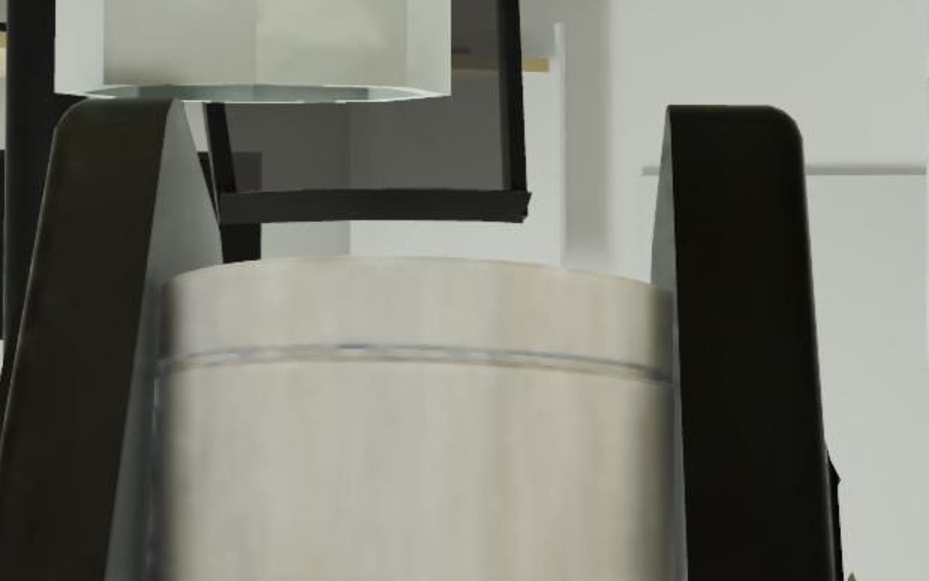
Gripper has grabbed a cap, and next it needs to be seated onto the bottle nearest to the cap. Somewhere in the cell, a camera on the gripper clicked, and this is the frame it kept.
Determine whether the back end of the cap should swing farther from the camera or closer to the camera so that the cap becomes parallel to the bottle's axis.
farther
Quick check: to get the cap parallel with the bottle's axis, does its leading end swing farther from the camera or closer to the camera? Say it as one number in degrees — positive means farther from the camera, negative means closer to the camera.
-13
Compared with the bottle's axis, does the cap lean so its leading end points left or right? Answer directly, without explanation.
right
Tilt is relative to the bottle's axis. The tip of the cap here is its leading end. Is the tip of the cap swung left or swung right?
It's swung right.
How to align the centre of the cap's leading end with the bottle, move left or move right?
left
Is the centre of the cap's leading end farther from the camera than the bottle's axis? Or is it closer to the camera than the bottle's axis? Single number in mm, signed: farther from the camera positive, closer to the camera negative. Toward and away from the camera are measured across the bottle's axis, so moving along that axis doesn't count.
-10.8
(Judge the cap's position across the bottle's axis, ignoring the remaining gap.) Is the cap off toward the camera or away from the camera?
toward the camera
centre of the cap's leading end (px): (421, 298)
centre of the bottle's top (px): (253, 94)
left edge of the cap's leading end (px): (158, 290)
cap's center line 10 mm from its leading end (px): (418, 478)
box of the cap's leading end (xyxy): [158, 248, 688, 336]
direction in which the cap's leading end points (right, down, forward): [0.03, -0.96, 0.27]
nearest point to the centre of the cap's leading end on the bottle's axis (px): (252, 287)
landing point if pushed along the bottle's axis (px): (421, 86)
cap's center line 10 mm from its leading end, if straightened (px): (422, 476)
